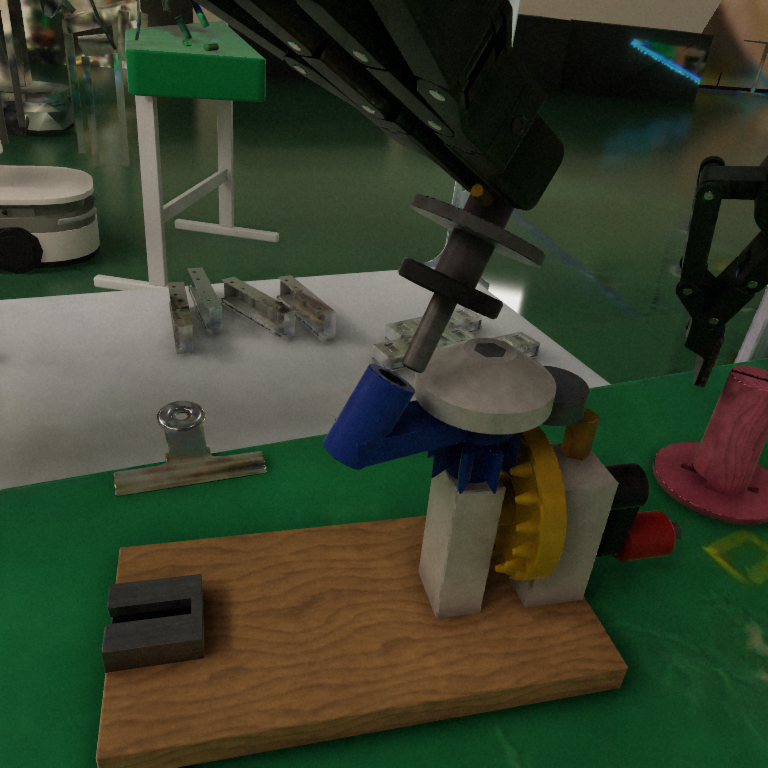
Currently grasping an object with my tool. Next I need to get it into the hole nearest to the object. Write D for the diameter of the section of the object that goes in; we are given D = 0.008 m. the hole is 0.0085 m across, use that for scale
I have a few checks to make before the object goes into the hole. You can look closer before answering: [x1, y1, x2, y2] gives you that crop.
[350, 290, 480, 420]
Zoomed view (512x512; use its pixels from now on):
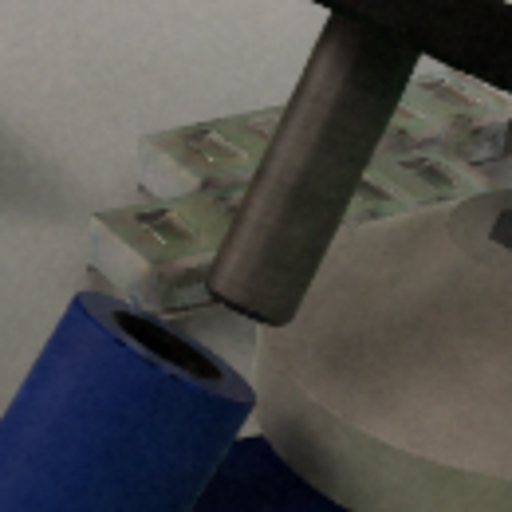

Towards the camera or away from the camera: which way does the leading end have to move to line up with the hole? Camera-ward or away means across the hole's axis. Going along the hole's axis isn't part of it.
Towards

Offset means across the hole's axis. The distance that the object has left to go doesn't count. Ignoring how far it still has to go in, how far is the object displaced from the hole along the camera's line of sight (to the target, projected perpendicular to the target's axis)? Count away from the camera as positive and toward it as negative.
+3.4 mm

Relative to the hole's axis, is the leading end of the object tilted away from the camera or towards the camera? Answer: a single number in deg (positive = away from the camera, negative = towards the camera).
-3

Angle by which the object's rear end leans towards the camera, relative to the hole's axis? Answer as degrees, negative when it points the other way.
-3

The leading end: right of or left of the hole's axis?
Right

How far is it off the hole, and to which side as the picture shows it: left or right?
3.8 mm to the right

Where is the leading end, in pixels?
[243, 309]

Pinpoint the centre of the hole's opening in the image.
[167, 347]

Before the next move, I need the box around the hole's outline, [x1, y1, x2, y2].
[120, 318, 214, 376]

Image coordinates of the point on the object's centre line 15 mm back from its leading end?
[324, 141]

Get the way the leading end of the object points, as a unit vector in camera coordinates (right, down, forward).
[-0.42, 0.89, 0.18]

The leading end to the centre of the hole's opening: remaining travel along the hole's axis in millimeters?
5.1 mm

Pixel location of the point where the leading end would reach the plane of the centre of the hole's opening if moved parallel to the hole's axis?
[212, 363]

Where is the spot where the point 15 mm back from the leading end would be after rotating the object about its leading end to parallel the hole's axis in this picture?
[337, 149]

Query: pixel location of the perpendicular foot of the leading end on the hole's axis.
[198, 293]
